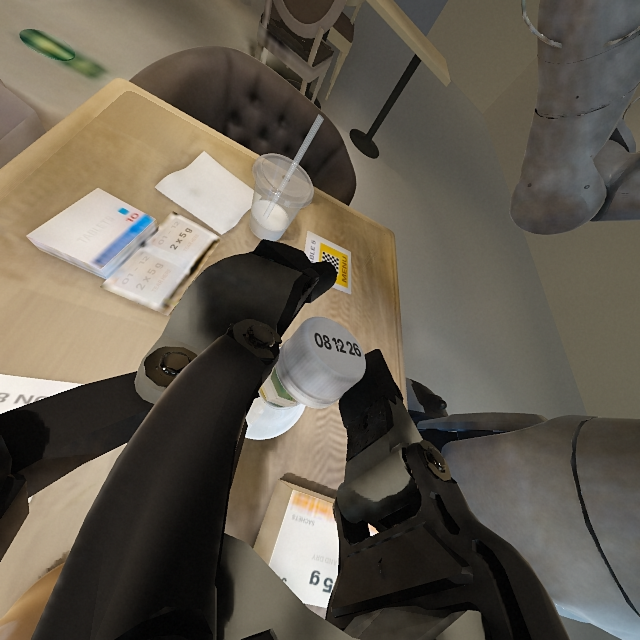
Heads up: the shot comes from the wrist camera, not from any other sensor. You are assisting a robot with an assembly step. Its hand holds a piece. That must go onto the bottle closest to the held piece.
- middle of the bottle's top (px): [294, 376]
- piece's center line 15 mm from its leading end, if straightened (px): [325, 366]
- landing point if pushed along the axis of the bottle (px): [295, 377]
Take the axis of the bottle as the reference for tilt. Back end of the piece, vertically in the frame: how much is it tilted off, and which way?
17°, up
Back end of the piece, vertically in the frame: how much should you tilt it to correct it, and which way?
17°, down
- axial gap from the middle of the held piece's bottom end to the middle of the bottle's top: 15 mm
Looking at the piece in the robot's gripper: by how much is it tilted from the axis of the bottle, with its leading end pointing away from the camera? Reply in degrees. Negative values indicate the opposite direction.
-16
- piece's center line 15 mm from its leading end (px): [327, 353]
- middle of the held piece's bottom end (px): [308, 373]
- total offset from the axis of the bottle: 1 mm
